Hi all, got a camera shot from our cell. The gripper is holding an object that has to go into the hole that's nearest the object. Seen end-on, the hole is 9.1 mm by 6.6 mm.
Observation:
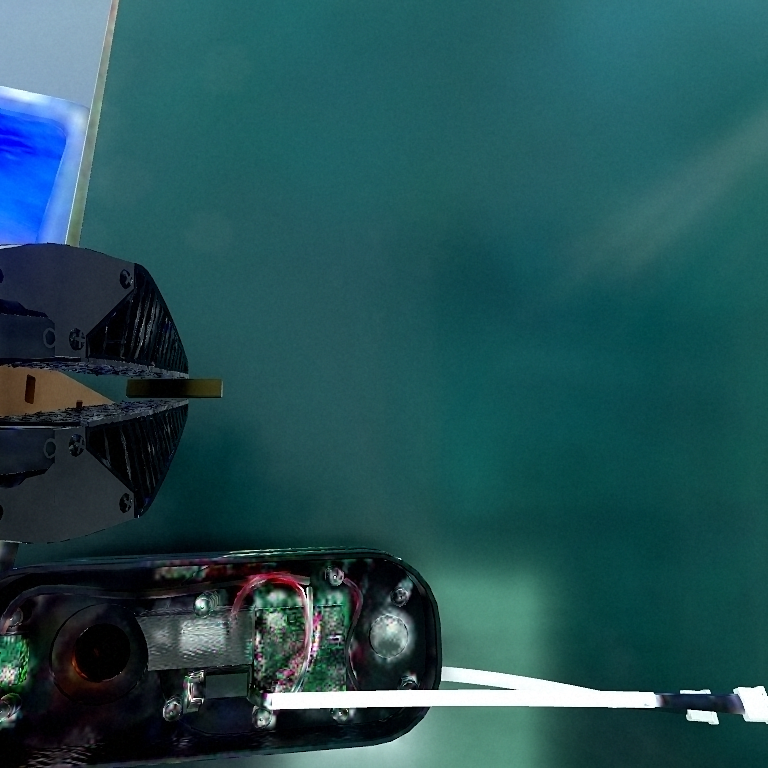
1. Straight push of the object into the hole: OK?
No. Shift the object 3.3 mm away from the camera. Then push it straight in.
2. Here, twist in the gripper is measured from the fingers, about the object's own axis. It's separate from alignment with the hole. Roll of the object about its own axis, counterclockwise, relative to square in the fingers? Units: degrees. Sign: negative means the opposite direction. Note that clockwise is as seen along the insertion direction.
-12
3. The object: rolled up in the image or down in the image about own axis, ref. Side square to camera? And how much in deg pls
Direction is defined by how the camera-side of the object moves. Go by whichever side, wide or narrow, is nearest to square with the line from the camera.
11° up
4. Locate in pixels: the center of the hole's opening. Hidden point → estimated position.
[30, 389]
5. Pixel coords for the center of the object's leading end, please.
[127, 388]
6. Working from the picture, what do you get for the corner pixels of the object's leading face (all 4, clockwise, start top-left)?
[126, 378], [129, 380], [128, 398], [125, 396]
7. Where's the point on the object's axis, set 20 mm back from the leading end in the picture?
[191, 388]
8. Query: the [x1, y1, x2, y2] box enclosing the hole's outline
[24, 373, 35, 404]
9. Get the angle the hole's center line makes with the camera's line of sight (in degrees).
67
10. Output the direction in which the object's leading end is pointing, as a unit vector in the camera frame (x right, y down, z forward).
[-0.99, 0.00, -0.14]
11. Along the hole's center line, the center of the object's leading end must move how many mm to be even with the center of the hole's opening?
31.1 mm
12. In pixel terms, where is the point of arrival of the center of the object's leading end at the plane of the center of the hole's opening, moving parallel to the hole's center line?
[25, 388]
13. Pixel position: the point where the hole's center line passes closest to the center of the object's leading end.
[130, 389]
